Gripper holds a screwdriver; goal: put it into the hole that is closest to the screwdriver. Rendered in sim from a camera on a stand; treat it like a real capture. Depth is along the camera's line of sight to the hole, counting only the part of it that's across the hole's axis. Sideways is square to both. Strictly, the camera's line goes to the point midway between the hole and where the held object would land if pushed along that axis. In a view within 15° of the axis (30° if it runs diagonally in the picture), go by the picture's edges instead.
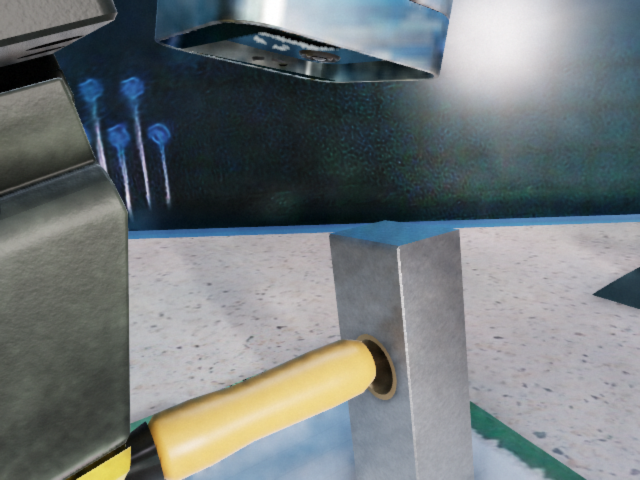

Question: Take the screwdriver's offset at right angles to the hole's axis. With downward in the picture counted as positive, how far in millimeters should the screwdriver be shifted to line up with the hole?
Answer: +3 mm

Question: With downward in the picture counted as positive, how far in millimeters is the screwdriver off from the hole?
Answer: -3 mm

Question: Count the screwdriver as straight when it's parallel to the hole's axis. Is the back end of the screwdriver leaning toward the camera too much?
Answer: No

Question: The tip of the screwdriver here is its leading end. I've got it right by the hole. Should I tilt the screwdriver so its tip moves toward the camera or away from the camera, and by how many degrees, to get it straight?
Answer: Tip away from the camera, 3°

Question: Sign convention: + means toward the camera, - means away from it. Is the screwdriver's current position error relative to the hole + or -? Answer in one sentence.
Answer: The error is +.

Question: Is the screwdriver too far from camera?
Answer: No

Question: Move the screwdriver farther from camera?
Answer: Yes
